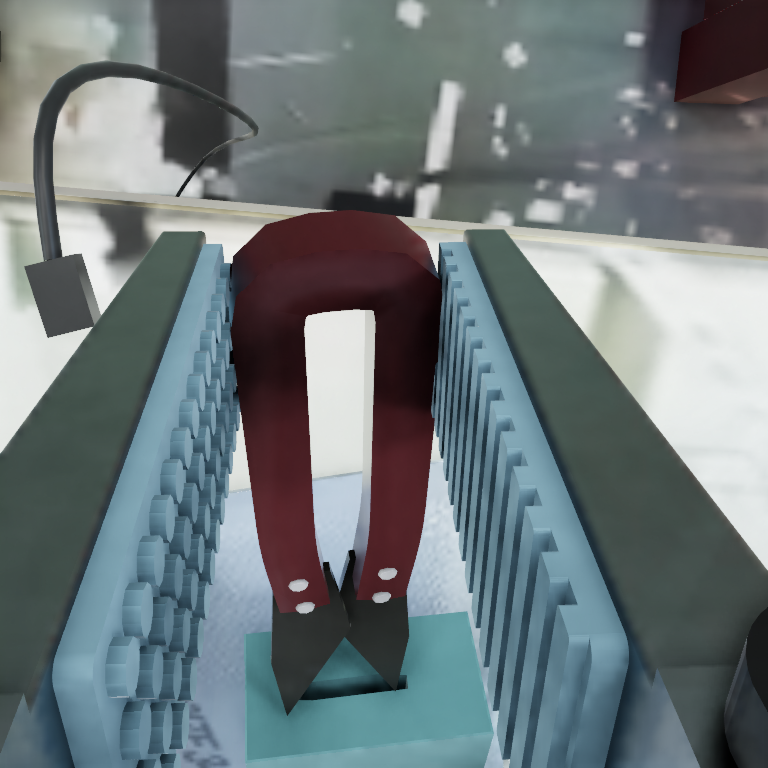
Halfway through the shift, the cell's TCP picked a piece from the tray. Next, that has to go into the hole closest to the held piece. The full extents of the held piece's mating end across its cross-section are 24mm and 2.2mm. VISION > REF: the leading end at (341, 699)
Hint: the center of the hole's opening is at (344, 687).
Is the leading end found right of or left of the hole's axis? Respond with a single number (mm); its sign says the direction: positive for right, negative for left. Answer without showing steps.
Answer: -0.7

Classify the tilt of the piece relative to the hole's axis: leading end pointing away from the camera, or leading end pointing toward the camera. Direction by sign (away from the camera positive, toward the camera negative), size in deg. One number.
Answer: 0

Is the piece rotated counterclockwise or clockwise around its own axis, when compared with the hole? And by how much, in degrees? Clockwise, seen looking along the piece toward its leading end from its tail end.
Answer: Counterclockwise, 7°

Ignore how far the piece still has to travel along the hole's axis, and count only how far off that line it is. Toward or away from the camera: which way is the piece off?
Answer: Toward the camera

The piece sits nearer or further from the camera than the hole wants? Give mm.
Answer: Nearer, 2.7 mm.

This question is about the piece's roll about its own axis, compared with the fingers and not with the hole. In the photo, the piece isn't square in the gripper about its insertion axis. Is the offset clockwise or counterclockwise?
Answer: Counterclockwise

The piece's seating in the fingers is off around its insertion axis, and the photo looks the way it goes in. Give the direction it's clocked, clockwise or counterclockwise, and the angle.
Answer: counterclockwise, 11°

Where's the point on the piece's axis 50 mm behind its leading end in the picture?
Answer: (339, 559)

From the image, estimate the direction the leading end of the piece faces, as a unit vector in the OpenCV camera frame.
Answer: [-0.03, 0.71, 0.70]

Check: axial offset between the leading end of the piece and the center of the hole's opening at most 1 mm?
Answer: Yes

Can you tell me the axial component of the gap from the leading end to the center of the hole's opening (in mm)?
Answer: 0.2 mm

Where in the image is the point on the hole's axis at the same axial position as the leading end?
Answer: (344, 686)

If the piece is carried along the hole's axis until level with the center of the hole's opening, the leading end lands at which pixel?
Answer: (341, 700)

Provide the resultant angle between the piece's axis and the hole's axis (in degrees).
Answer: 1°
